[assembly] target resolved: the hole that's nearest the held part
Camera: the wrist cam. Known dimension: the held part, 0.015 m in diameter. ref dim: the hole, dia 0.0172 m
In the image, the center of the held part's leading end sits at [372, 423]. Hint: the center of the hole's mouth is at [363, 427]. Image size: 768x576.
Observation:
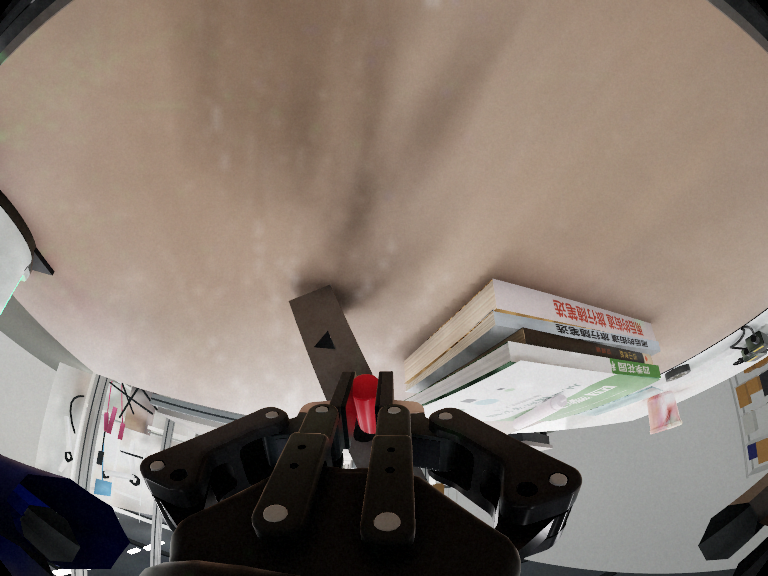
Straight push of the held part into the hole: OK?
No. Tilt the held part's back end 16 deg toward the bottom of the picture, pivoting on its leading end. Move the held part 5.1 mm to the left and 2.2 mm toward the bottom of the picture. Then push it straight in.
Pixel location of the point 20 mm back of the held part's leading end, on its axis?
[369, 406]
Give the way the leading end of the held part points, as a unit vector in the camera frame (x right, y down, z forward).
[0.05, 0.76, 0.65]
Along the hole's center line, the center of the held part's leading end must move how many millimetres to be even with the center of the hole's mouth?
Can't tell exactly when looking along the axis: roughly 0 to 13 mm. A look from the side would help.
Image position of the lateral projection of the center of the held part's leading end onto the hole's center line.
[363, 426]
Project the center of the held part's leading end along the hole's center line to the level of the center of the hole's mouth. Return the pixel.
[372, 424]
